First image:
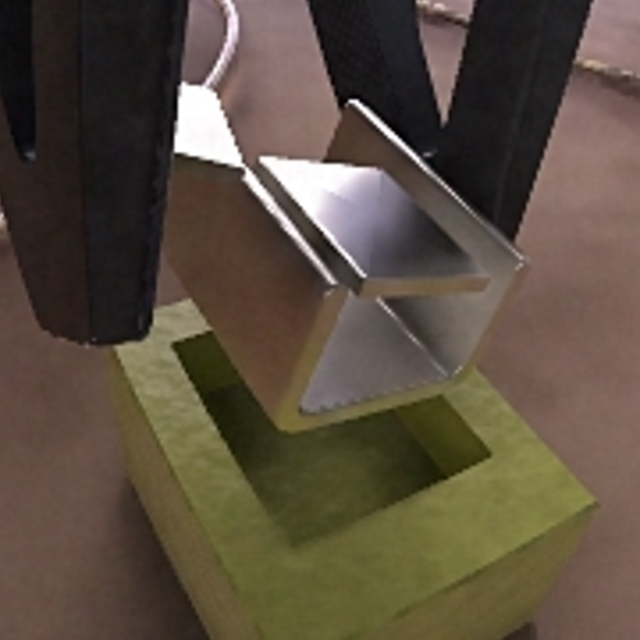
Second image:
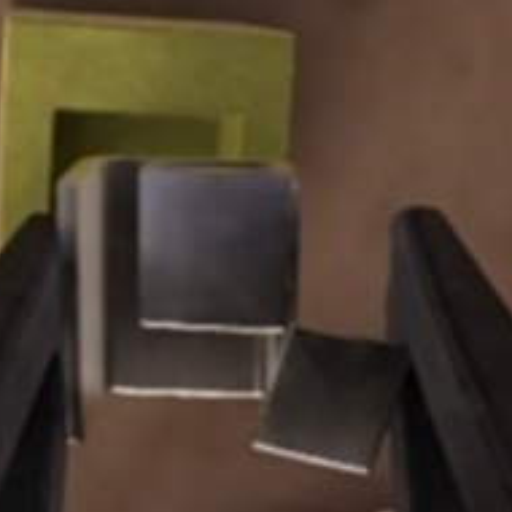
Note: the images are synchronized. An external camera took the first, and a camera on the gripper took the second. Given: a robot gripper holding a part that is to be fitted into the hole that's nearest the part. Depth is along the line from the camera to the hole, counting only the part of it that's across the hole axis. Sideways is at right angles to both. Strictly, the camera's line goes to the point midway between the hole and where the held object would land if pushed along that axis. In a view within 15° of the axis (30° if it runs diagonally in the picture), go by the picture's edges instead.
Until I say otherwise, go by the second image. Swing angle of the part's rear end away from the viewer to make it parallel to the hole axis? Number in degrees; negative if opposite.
10
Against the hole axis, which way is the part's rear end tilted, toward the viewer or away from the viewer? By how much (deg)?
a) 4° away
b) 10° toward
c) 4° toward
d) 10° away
b
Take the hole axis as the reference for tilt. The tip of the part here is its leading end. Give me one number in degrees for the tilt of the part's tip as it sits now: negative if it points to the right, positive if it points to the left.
-12°
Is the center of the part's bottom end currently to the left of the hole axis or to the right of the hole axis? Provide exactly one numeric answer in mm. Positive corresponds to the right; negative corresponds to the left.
1
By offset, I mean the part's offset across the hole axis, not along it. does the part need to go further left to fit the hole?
yes
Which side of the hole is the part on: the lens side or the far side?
the far side
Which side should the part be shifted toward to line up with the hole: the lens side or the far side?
the lens side
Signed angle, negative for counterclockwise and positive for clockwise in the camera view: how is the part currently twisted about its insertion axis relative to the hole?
-3°
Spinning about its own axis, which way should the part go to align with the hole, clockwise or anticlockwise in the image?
It should go clockwise.
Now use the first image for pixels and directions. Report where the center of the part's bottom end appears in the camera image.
(293, 310)
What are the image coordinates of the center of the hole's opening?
(324, 400)
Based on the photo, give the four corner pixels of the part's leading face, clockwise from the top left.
(138, 229), (308, 219), (458, 391), (273, 440)
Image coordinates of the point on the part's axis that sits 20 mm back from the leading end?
(356, 156)
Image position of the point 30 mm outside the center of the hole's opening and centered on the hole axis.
(346, 199)
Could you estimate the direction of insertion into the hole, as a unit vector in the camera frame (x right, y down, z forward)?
[-0.11, 0.82, 0.57]
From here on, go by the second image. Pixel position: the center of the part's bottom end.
(186, 277)
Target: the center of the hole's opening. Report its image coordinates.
(143, 225)
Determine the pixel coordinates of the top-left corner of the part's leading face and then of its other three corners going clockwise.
(91, 154), (283, 158), (278, 388), (93, 383)
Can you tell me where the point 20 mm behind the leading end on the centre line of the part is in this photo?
(175, 331)
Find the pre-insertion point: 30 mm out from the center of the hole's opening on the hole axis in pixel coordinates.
(191, 300)
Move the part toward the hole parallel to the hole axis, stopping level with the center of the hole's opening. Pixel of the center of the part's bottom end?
(165, 246)
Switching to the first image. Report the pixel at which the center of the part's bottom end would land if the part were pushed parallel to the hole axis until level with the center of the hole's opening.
(288, 391)
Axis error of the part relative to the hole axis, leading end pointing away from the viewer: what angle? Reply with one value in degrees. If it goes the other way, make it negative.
-7
